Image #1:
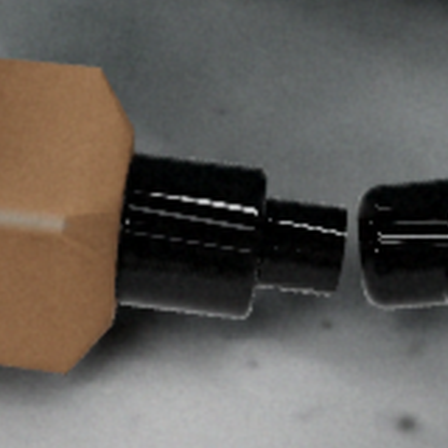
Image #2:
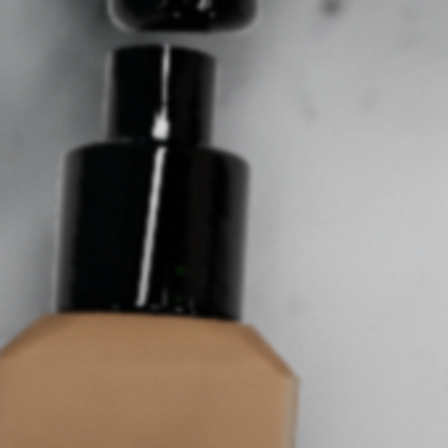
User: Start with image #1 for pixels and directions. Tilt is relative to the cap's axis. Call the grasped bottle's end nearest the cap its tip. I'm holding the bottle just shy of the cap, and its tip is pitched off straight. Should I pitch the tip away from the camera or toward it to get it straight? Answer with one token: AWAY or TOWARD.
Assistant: TOWARD

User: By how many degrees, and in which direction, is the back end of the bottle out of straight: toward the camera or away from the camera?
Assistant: 11°, toward the camera

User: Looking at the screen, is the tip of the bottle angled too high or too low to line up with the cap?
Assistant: Too low

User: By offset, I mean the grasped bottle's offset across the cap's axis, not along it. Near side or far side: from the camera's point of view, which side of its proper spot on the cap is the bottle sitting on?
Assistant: Far side

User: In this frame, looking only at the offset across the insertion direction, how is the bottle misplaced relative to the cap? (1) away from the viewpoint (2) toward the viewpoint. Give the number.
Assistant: 1

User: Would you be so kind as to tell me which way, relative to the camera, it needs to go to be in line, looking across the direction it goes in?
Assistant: Toward the camera
